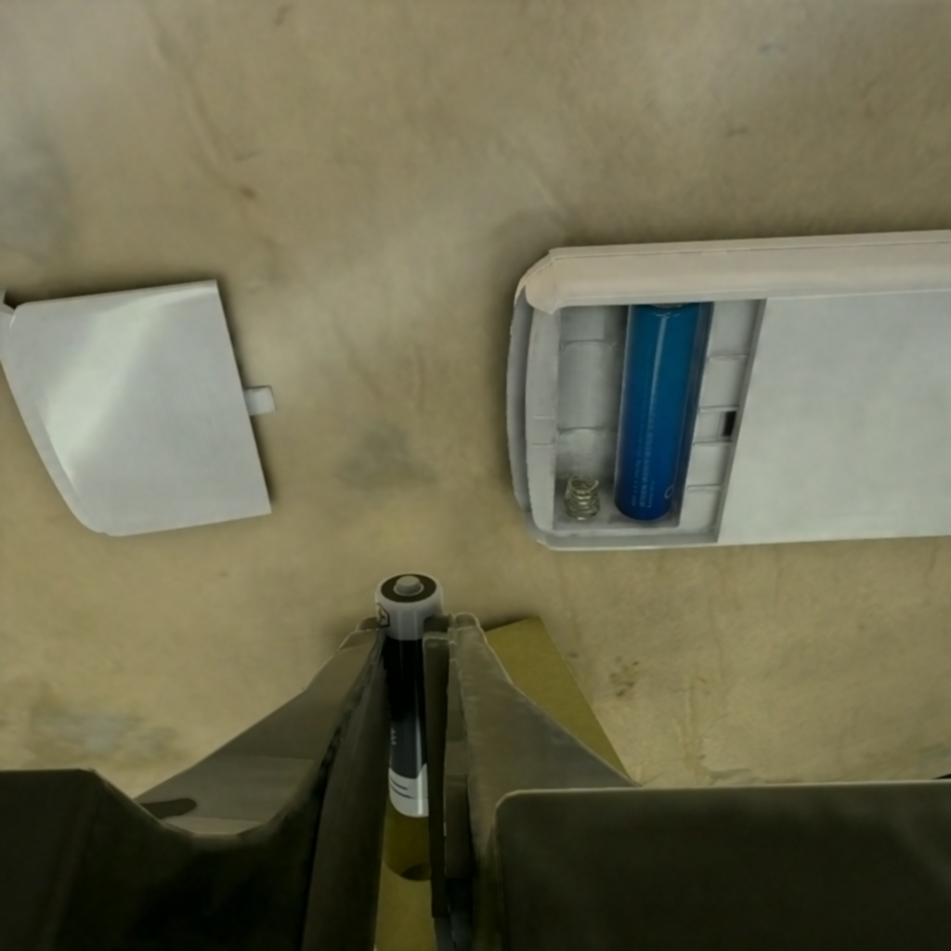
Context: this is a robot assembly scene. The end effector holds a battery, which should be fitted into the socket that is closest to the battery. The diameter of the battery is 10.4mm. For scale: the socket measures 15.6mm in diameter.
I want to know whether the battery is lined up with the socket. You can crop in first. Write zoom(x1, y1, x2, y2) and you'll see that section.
zoom(250, 530, 660, 940)
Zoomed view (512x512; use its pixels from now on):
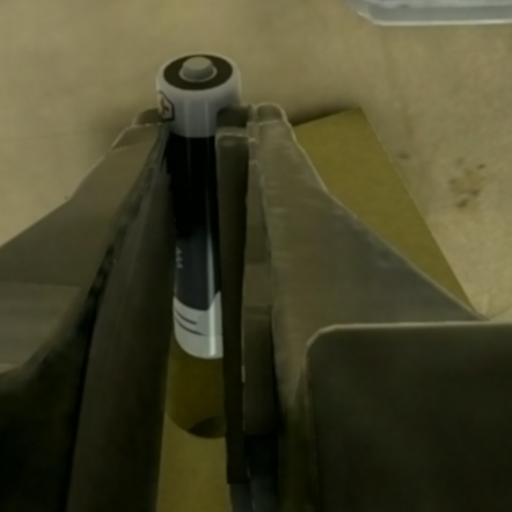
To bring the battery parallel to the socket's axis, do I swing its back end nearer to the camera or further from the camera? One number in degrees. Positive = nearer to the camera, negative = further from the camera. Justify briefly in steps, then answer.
Leading end at (213, 332)
30 mm back along its center line: (202, 154)
If it were straight, that would be at (203, 206)
The difference has a component of 58.6 px further from the camera
At about 6.55 px/mm, that's 58.6 / 6.55 = 8.9 mm
Its back end leans asin(8.9 / 30) = 17° that way, so its leading end points nearer to the camera
So: 17
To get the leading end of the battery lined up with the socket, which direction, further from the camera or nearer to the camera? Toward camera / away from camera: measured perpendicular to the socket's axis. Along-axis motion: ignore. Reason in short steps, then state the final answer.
Leading end at (213, 332), socket at (215, 383)
Gap along the axis ≈ 5.2 mm
Pushed straight in, it lands at (214, 351)
Its miss has a component of 31.1 px further from the camera
Scale that way ≈ 6.7 px/mm
Offset = 31.1 / 6.7 = 4.6 mm
So: nearer
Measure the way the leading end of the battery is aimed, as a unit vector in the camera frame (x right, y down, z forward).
[0.02, 0.91, 0.41]
